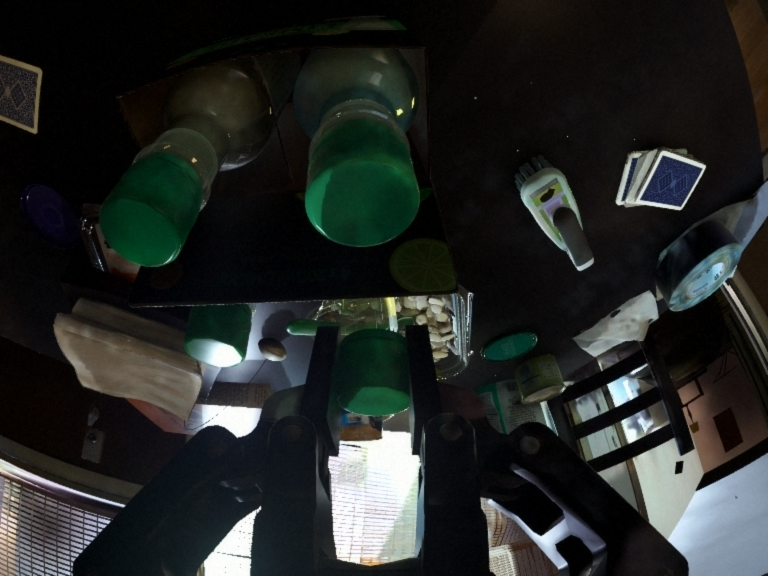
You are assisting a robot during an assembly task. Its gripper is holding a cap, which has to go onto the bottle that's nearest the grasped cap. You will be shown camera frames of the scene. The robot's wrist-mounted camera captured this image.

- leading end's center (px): (375, 349)
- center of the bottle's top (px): (369, 333)
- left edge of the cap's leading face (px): (339, 349)
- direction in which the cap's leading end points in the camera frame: [0.00, -0.72, 0.70]
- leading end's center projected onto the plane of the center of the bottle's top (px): (374, 337)
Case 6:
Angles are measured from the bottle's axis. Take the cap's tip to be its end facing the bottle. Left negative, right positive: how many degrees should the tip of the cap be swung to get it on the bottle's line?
-5°
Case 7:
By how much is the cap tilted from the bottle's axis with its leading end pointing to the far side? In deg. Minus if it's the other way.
5
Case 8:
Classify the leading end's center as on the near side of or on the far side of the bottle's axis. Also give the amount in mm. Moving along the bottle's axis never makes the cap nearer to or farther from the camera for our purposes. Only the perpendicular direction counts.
far side, 3 mm
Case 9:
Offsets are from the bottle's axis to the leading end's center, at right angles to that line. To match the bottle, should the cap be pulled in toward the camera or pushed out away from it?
Pulled in
